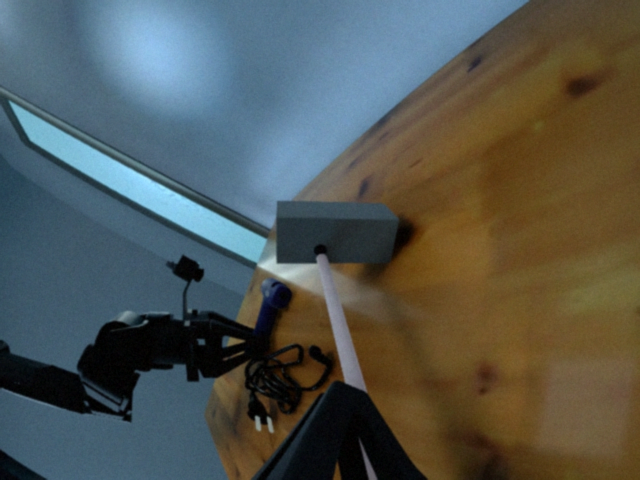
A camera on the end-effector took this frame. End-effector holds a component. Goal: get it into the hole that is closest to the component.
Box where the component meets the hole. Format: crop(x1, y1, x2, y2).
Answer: crop(270, 210, 370, 310)
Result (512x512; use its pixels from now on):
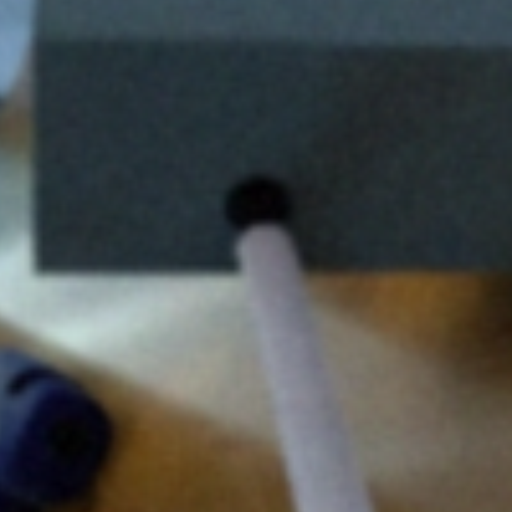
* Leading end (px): (264, 246)
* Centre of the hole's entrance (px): (257, 206)
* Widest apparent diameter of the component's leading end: 55 px
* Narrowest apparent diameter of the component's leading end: 47 px
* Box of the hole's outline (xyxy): [224, 176, 291, 236]
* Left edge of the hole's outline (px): (224, 215)
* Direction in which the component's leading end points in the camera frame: [-0.13, -0.44, 0.89]
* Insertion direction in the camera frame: [-0.12, -0.45, 0.88]
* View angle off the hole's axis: 30°
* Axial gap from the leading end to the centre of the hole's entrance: 1.0 mm
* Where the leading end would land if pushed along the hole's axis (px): (263, 242)
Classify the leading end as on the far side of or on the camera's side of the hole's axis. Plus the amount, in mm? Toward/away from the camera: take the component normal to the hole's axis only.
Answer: 5.5 mm to the far side
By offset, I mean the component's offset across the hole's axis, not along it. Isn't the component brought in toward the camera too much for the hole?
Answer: No
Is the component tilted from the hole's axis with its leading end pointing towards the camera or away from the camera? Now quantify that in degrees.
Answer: 1° away
